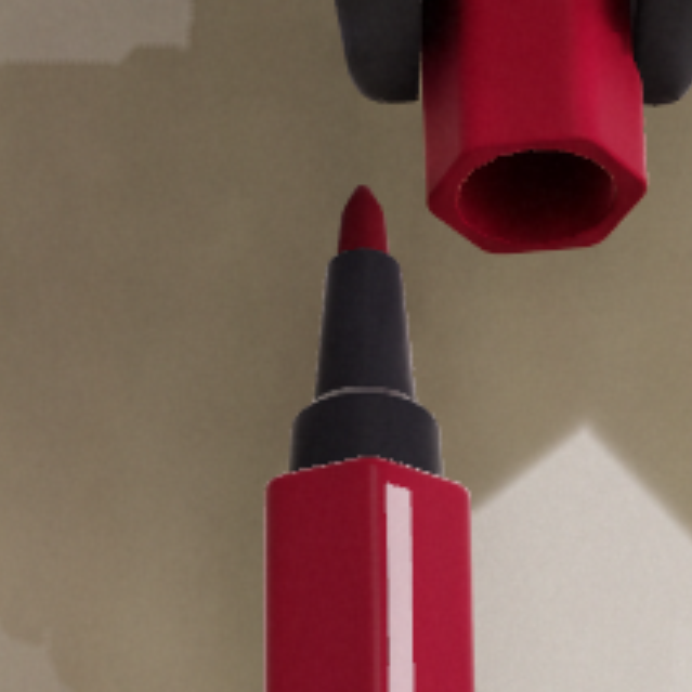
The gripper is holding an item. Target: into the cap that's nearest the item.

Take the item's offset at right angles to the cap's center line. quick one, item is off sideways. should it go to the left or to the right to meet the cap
to the right
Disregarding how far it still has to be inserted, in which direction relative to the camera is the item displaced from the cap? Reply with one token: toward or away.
toward
